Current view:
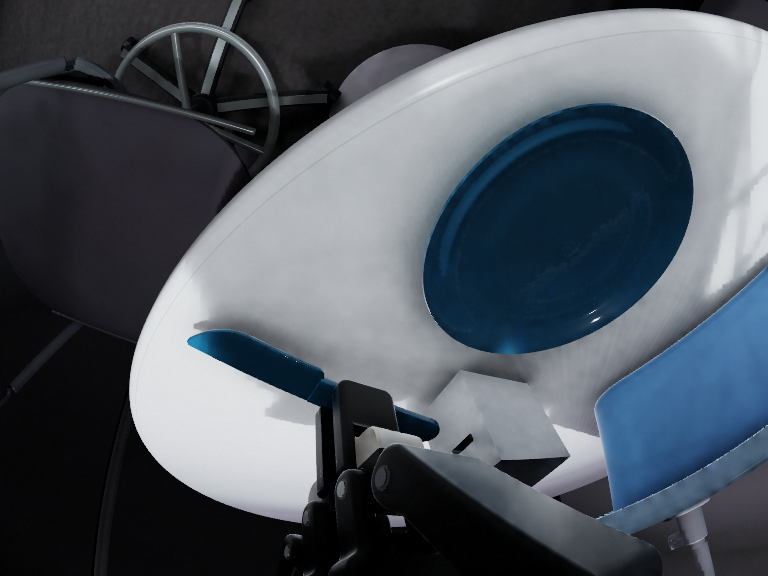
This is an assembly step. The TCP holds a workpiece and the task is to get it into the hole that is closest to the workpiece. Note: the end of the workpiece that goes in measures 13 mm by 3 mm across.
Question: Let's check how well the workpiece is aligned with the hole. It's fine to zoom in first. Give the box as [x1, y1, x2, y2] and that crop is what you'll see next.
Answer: [380, 370, 490, 480]
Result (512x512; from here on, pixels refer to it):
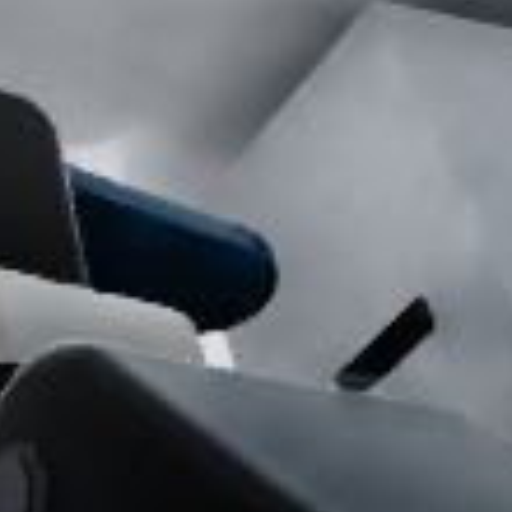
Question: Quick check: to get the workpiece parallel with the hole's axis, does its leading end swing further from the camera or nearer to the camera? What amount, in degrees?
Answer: further, 3°
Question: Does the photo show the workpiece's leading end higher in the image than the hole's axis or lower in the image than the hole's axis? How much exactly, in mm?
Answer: higher, 4 mm
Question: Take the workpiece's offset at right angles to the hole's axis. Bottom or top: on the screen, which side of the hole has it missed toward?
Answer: top
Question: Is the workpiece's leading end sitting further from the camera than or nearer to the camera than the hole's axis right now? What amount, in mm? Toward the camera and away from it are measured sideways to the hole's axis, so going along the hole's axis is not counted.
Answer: further, 6 mm
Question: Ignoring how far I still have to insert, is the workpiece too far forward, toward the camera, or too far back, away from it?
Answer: It's too far back.
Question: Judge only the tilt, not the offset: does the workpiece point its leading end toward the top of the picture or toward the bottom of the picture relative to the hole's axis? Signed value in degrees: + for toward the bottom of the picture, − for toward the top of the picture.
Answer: +11
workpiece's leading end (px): [261, 299]
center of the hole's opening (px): [384, 352]
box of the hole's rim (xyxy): [333, 292, 437, 410]
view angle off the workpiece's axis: 56°
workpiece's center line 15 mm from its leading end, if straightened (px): [122, 286]
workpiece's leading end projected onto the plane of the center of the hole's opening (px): [344, 305]
